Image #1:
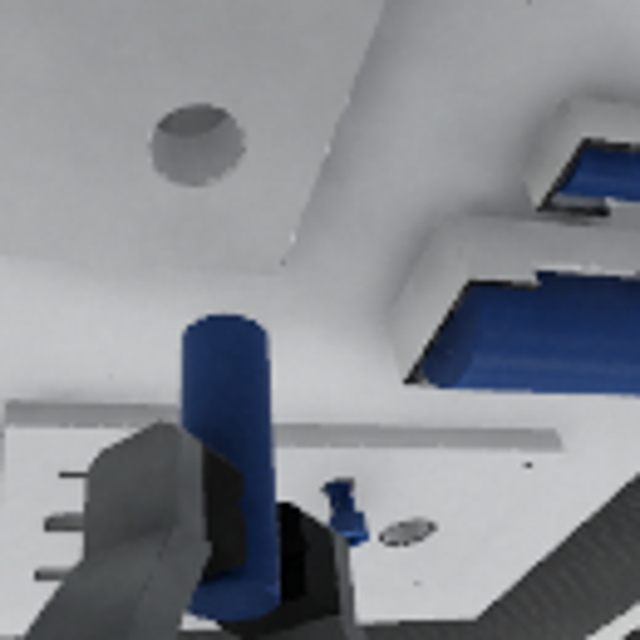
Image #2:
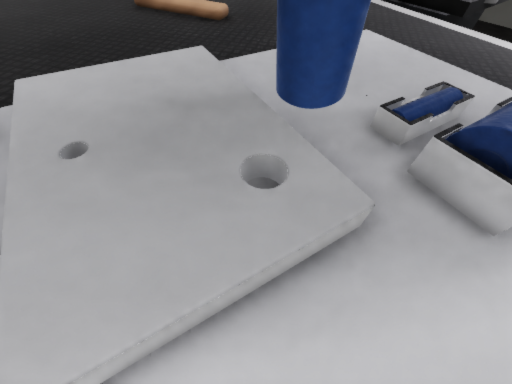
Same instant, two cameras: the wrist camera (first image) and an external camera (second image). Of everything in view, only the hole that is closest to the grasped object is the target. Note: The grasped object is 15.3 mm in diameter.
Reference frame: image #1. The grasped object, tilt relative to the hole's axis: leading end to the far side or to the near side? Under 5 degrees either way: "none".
none
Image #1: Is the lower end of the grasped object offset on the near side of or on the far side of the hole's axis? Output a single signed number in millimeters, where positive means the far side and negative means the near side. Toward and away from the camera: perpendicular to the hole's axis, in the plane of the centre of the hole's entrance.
12
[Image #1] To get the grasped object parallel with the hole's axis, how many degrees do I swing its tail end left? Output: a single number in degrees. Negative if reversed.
-7
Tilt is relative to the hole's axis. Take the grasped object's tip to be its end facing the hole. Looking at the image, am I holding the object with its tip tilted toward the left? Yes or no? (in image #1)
No
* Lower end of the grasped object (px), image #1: (224,340)
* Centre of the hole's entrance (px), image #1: (197,148)
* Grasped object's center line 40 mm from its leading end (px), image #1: (227,548)
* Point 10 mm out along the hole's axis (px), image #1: (204,187)
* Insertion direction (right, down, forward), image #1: [-0.14, -0.86, 0.49]
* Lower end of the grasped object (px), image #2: (310,88)
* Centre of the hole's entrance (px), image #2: (264,169)
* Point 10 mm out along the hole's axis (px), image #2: (265,148)
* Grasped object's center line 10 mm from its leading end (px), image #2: (316,40)
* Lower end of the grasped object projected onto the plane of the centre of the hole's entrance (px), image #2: (288,187)
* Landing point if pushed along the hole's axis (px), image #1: (200,198)
